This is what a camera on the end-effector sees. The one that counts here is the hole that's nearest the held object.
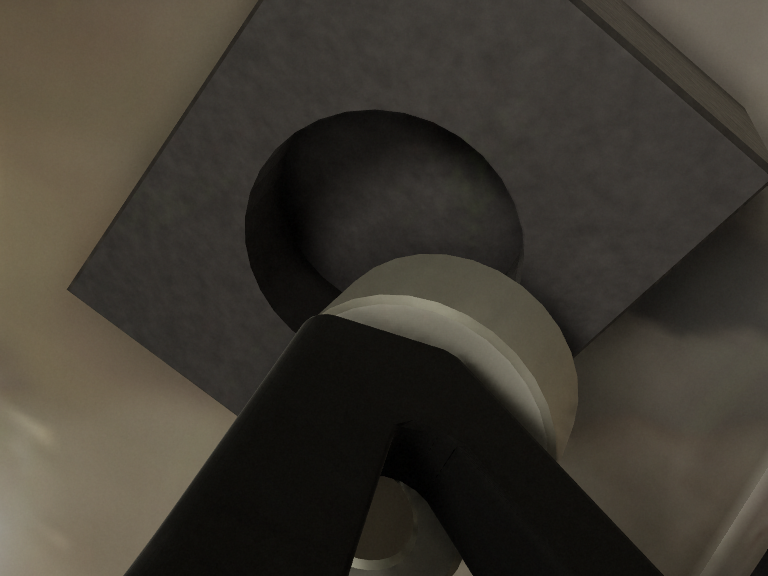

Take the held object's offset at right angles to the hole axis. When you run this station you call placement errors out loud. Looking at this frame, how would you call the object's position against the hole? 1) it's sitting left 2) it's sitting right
2

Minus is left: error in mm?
12 mm

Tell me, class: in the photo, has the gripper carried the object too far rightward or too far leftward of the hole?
It has carried it too far rightward.

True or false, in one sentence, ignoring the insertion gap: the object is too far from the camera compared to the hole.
True, it is too far from the camera.

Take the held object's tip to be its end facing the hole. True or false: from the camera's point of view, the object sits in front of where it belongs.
False

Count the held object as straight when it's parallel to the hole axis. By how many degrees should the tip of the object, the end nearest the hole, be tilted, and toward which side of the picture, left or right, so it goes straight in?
10° to the left
